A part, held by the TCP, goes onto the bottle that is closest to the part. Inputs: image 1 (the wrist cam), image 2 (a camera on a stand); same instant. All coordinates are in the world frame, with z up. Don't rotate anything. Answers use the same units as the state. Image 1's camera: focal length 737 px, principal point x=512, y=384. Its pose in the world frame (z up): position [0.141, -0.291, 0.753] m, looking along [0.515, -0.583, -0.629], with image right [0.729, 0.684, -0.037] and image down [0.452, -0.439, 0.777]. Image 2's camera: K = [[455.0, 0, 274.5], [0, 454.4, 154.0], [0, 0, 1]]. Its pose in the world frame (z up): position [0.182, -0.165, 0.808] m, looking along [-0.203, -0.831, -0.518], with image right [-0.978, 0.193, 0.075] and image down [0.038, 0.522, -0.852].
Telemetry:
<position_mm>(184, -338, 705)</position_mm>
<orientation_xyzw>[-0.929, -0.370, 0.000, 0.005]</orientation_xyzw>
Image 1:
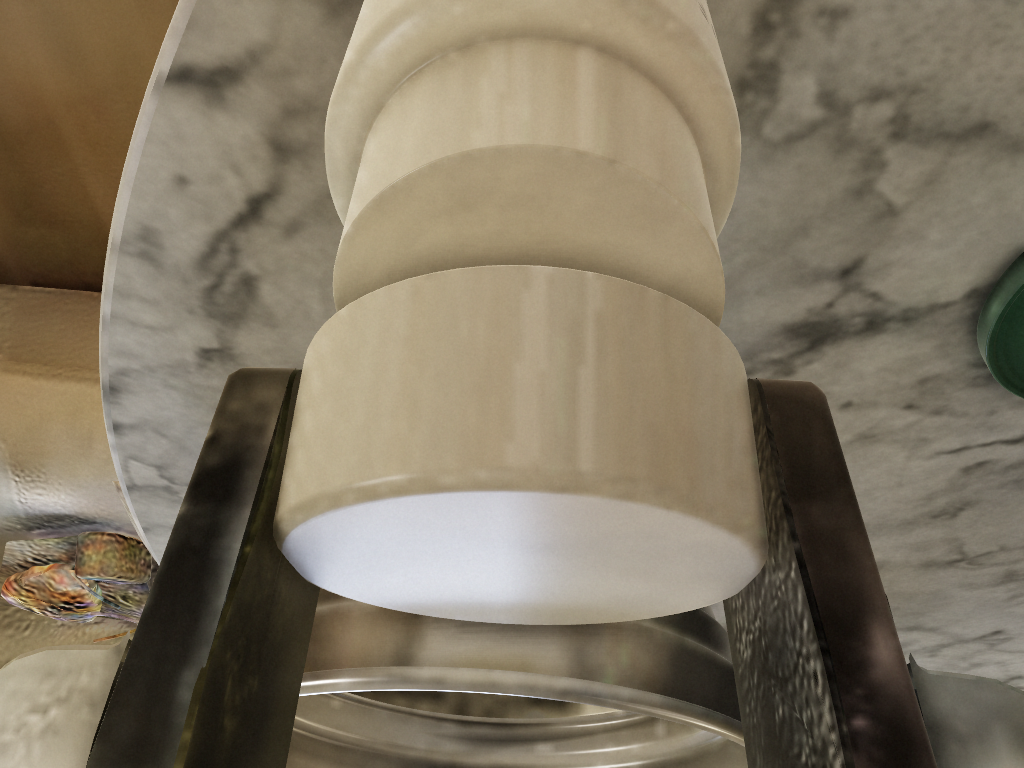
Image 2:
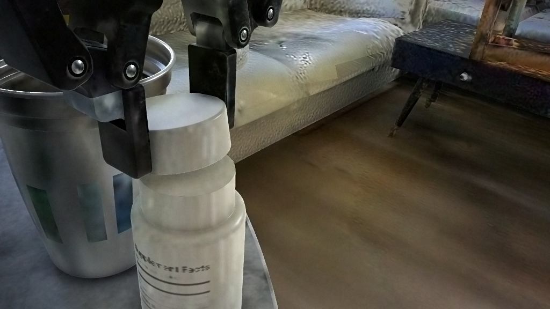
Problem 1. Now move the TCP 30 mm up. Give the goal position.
(184, -338, 735)
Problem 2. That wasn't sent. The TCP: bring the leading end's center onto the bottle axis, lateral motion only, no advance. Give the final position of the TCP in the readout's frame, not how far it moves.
(180, -334, 705)
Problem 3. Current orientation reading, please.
[-0.929, -0.370, 0.000, 0.005]
